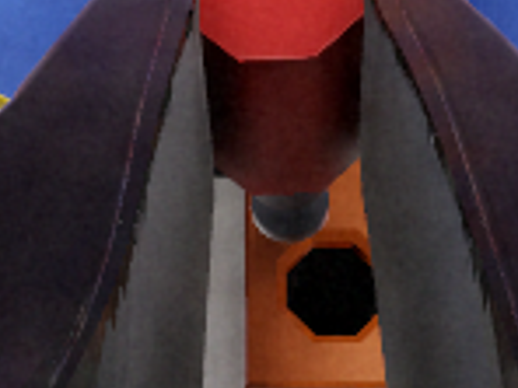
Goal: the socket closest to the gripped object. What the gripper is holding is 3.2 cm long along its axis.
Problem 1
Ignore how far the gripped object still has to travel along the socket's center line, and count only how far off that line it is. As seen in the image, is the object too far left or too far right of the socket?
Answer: Too far left
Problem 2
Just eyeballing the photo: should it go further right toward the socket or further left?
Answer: It should go further right.
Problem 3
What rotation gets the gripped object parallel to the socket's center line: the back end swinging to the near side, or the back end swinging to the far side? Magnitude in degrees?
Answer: Near side, 8 degrees
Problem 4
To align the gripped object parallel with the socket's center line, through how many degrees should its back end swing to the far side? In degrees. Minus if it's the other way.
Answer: -8
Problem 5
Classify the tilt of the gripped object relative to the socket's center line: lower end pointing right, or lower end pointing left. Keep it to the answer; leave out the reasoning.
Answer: Right
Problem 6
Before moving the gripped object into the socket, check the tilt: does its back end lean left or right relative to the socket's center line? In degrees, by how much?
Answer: Left, 8 degrees
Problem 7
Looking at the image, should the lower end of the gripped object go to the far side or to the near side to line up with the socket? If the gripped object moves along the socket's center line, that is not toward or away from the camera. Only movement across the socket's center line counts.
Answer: Near side
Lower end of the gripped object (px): x=292, y=231
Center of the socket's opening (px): x=334, y=285
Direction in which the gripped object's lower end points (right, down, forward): [0.02, 0.63, 0.77]
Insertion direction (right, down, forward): [-0.09, 0.49, 0.87]
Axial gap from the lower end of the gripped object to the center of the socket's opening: 1.2 mm
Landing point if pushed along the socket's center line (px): x=291, y=236
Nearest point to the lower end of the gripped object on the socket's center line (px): x=335, y=280
